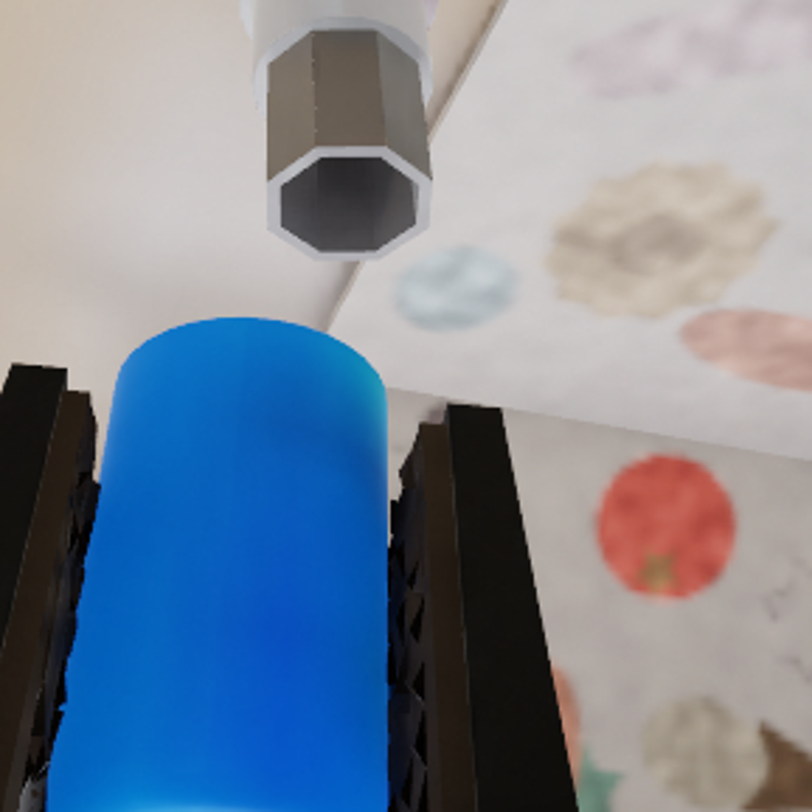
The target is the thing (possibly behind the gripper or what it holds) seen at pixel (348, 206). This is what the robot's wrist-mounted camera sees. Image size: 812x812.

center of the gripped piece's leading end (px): (251, 396)
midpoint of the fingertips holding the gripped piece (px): (244, 504)
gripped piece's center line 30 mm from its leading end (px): (221, 753)
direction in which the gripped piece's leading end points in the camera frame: [0.03, -0.69, 0.72]
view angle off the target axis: 46.7°
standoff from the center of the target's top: 28.7 mm
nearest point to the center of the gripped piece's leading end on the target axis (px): (361, 434)
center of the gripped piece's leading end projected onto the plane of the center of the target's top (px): (255, 167)
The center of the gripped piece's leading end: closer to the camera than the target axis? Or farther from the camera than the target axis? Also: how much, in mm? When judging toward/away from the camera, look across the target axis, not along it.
closer, 6.1 mm
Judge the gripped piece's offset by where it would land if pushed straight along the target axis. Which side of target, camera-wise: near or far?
Near.
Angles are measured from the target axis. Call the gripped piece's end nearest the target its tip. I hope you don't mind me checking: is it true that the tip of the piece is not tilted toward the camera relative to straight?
No
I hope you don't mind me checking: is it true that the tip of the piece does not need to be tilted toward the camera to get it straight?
Yes
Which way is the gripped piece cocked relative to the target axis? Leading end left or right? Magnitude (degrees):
right, 3.3°
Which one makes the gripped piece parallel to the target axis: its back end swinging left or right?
right
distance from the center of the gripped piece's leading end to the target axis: 11.5 mm
